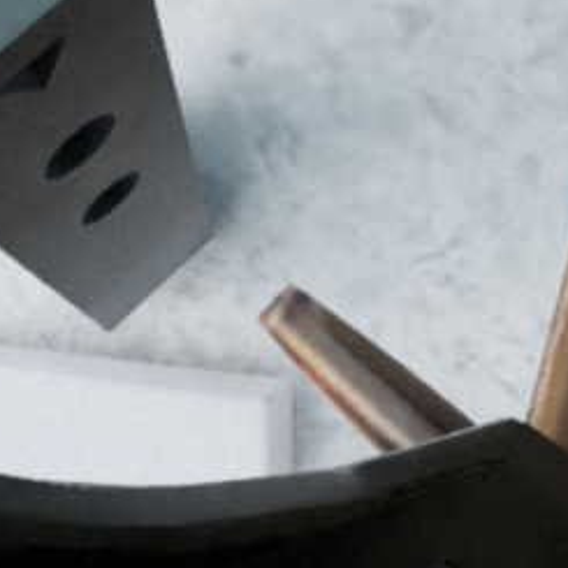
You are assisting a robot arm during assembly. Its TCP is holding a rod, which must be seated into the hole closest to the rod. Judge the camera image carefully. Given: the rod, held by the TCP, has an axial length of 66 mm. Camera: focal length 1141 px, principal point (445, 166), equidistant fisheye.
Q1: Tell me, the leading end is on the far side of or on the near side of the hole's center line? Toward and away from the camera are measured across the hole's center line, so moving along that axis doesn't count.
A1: Near side
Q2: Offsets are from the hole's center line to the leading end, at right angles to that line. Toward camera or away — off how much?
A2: 2 mm toward the camera.
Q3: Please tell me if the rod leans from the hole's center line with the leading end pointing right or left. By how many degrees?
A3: Left, 4.1°
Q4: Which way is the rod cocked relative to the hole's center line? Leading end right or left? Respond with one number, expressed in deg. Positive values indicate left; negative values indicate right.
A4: +4.1
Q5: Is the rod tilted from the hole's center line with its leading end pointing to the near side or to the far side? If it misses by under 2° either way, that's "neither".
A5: Near side
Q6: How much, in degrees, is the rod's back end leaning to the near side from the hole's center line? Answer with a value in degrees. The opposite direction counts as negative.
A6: -7.0
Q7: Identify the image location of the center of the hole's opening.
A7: (80, 147)
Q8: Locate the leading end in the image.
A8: (272, 300)
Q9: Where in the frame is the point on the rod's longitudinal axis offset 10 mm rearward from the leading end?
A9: (346, 367)
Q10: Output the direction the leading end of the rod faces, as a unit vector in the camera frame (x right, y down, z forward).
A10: [-0.73, -0.68, -0.06]
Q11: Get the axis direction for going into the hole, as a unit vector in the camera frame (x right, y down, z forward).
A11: [-0.70, -0.71, 0.08]
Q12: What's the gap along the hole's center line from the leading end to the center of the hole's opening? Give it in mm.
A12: 26 mm
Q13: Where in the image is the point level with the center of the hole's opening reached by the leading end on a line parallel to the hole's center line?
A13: (104, 117)
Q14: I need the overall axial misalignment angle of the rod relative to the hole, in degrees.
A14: 8.1°
